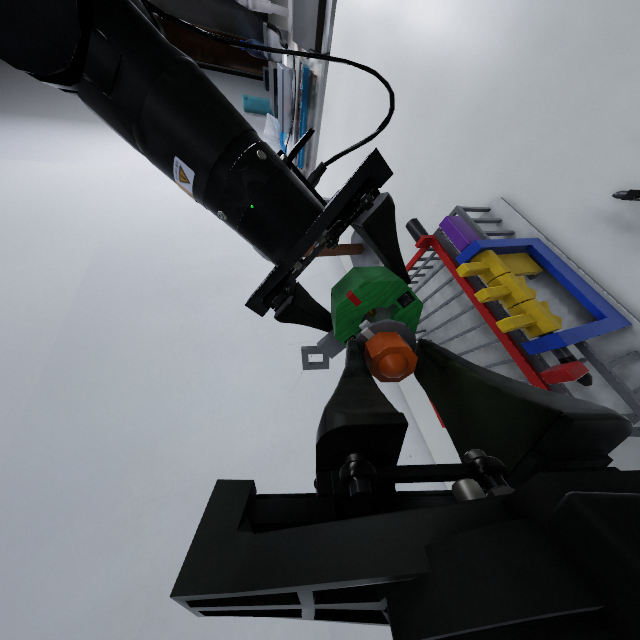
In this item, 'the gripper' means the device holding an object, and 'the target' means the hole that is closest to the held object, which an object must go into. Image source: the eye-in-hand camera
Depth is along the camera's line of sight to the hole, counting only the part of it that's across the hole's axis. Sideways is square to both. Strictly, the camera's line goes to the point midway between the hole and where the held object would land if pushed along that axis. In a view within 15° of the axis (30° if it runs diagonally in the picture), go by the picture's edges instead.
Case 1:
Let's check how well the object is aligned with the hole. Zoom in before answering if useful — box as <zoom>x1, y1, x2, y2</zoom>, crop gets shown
<zoom>330, 280, 470, 420</zoom>
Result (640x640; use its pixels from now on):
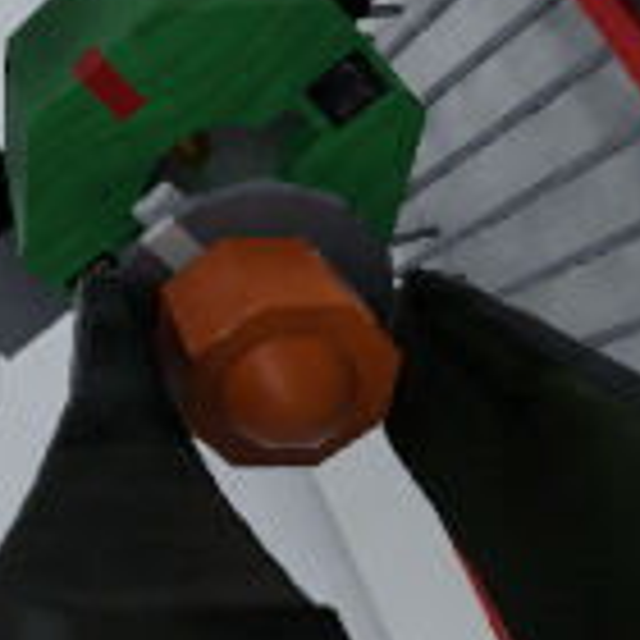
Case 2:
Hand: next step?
Swing the object's back end 4° to the far side, pivoting on its leading end. Move the object 5.3 mm right and 1.5 mm to the near side. Then slide it straight in.
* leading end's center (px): (218, 258)
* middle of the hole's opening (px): (217, 191)
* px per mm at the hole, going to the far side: 4.8
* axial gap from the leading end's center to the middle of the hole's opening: 14.0 mm
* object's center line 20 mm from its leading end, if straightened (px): (264, 341)
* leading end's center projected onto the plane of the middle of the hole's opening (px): (193, 212)
